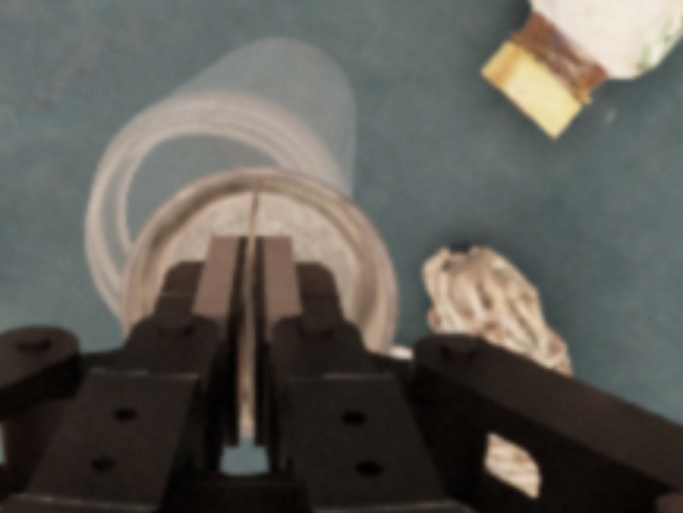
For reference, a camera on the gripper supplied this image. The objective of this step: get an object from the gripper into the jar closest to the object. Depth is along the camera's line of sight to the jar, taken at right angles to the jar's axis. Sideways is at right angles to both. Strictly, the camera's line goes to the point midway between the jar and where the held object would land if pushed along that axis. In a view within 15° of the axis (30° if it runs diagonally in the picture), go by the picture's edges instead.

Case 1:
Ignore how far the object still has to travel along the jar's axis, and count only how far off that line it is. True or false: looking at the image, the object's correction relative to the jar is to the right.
False

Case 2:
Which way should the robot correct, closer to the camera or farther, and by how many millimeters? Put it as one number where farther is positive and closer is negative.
+6.4 mm

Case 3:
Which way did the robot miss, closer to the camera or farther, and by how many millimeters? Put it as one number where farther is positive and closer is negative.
-6.4 mm

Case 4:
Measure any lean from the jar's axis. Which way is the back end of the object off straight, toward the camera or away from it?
Toward the camera, by 11°.

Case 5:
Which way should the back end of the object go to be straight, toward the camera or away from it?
Away from the camera, by 11°.

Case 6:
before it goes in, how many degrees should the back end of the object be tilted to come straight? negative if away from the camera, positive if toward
-11°
